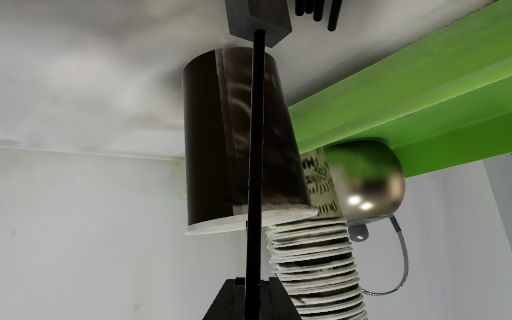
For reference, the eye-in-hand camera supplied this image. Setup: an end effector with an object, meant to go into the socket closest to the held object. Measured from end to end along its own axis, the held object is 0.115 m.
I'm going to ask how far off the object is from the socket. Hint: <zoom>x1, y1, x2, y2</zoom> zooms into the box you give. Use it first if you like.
<zoom>220, 0, 330, 110</zoom>
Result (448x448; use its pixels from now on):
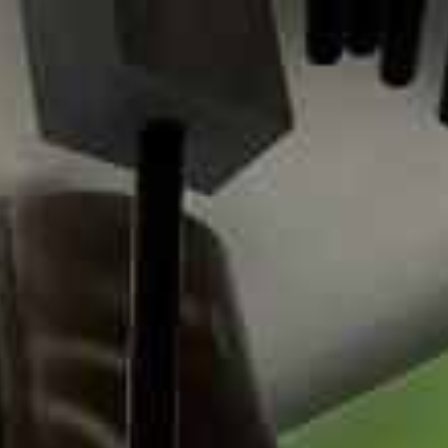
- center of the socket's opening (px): (161, 134)
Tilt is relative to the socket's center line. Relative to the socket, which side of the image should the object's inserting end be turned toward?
Left
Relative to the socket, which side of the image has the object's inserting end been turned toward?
Right
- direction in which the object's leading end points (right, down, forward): [0.02, -0.95, 0.31]
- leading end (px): (159, 138)
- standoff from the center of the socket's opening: 2 mm
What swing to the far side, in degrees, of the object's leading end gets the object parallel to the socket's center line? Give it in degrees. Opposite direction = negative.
-5
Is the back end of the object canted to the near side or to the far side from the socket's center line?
near side
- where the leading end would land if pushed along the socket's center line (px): (156, 116)
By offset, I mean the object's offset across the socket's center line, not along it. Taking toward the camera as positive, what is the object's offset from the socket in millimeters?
3 mm
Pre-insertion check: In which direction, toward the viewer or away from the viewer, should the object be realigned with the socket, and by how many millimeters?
Away from the viewer, 3 mm
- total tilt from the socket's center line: 10°
